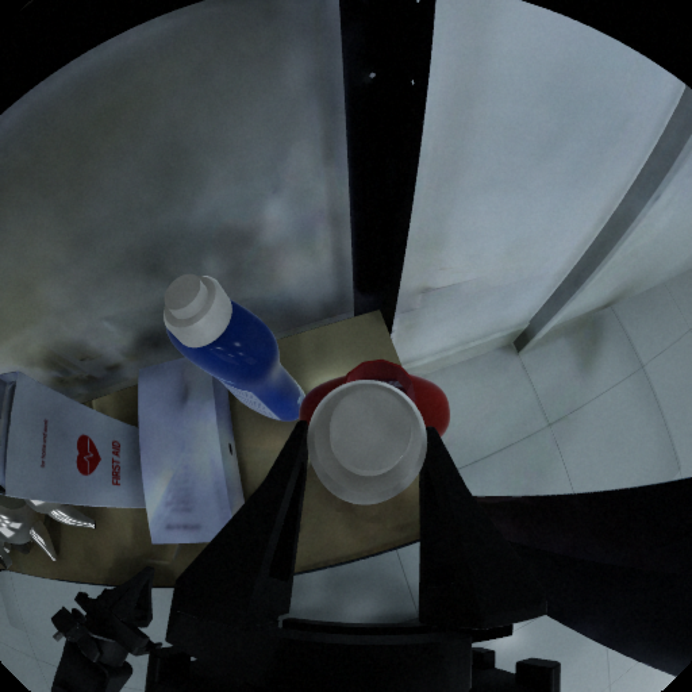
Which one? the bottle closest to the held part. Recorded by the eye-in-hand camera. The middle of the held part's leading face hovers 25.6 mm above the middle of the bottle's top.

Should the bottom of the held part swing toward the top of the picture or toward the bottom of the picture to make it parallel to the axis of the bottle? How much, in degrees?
up, 4°
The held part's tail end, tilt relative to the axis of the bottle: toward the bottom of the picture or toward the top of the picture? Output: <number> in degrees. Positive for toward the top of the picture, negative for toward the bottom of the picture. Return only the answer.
4
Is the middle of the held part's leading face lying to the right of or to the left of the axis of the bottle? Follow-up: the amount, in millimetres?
left, 8.1 mm
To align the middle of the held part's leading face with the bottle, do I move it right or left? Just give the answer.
right
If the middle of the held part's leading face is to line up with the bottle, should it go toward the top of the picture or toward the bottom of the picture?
up
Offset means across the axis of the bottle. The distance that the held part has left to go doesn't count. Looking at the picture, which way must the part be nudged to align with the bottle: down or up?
Up
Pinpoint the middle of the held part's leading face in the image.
[365, 448]
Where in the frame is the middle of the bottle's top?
[379, 395]
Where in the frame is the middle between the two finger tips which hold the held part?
[366, 431]
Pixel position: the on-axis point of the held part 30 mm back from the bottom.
[369, 430]
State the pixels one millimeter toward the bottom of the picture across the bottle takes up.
1.9
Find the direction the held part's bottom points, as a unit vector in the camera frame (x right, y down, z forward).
[0.01, 0.49, 0.87]
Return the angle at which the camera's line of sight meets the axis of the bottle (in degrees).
16°
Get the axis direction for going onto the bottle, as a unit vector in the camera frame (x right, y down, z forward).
[0.04, 0.42, 0.91]
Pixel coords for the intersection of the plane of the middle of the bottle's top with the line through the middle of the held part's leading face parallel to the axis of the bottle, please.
[364, 454]
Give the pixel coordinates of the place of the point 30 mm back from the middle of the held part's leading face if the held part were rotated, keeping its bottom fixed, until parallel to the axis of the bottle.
[366, 437]
